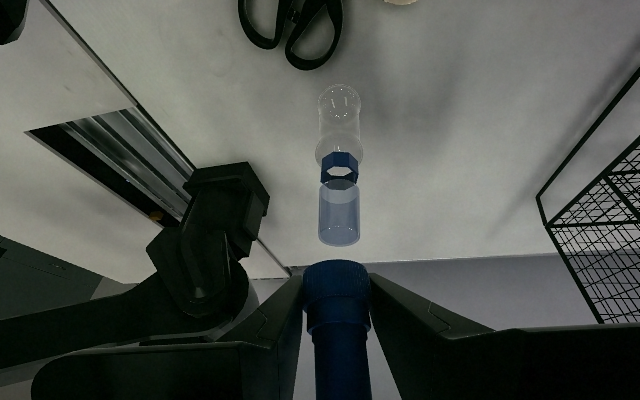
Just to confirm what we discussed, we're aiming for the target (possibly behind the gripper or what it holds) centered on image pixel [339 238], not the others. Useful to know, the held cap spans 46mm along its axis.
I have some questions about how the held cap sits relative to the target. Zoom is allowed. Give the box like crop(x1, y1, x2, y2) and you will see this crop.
crop(210, 110, 500, 400)
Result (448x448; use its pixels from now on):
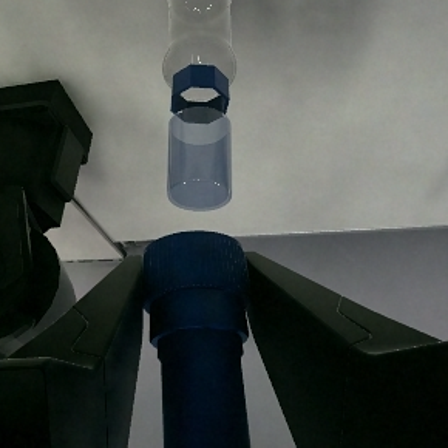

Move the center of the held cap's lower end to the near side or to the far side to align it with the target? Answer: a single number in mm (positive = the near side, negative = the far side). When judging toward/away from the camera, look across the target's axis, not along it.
-3.1

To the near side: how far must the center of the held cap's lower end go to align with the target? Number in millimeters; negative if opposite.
-3.1

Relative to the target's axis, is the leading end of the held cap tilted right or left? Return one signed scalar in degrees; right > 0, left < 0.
-5

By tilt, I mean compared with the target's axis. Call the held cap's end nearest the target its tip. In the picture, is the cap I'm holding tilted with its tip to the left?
Yes

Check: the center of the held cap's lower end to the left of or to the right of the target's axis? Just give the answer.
left

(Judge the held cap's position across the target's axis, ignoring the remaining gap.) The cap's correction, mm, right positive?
1.8 mm

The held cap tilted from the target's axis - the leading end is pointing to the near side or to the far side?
far side

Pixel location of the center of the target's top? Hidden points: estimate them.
[199, 197]

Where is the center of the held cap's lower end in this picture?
[192, 254]

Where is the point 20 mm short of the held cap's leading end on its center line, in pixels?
[198, 332]

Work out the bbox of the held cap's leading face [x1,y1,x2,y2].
[142, 229, 243, 275]

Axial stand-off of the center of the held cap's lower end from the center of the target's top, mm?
19.5 mm

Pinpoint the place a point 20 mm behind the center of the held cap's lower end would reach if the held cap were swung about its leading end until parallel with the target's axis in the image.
[192, 334]

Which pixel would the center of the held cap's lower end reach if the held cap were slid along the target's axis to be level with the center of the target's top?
[193, 192]
